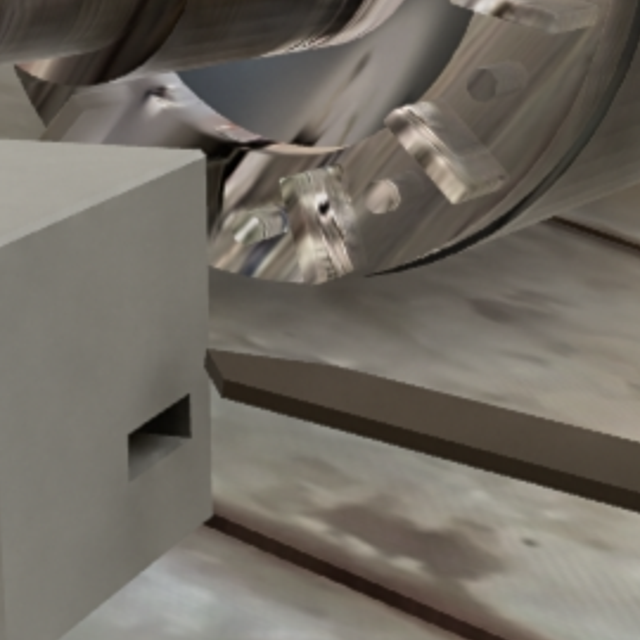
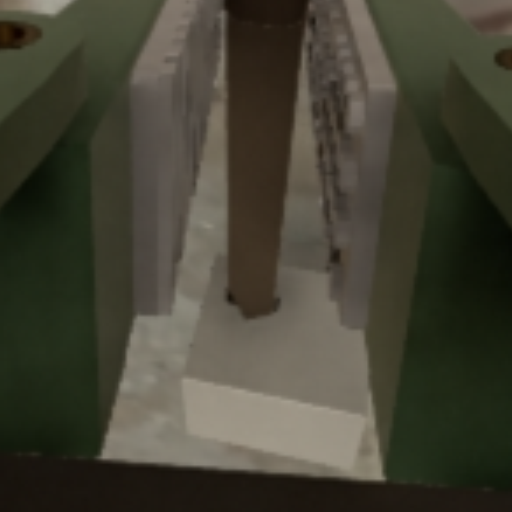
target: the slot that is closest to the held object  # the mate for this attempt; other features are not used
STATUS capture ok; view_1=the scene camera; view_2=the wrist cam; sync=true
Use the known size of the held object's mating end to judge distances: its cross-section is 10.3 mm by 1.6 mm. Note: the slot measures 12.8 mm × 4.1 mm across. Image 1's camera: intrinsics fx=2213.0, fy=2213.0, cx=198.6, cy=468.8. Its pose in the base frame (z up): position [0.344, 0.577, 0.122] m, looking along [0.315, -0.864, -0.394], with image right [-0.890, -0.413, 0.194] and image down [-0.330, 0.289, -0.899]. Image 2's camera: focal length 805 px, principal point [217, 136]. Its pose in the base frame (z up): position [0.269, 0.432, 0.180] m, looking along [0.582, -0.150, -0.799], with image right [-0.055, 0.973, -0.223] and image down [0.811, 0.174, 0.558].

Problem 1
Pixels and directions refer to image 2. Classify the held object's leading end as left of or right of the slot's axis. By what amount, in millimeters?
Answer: 0.5 mm left
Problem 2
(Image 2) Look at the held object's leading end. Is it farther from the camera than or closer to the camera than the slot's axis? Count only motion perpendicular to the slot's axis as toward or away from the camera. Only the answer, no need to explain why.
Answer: closer
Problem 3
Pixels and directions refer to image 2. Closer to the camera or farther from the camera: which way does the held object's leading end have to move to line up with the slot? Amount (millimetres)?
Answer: 7.2 mm farther
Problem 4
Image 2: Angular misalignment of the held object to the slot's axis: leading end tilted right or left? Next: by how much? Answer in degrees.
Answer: 1 deg left
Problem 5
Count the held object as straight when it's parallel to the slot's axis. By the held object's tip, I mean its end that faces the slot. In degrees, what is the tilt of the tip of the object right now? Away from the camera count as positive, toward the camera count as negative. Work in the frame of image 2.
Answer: -9°
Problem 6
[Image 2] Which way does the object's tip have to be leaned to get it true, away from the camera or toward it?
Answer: Away
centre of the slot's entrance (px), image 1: [160, 436]
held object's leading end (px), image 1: [201, 360]
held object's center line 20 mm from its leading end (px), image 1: [434, 421]
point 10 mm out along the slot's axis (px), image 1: [272, 448]
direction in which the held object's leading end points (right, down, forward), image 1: [-0.91, -0.26, 0.31]
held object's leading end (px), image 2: [249, 318]
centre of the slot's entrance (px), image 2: [251, 299]
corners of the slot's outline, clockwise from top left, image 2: [226, 286], [280, 297], [277, 312], [222, 302]
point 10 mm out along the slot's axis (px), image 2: [252, 276]
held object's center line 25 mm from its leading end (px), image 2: [253, 239]
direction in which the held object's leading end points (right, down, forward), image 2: [-0.01, 0.78, 0.63]
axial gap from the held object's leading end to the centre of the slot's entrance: 4.2 mm
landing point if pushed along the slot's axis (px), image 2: [248, 328]
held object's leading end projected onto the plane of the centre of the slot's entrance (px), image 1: [154, 355]
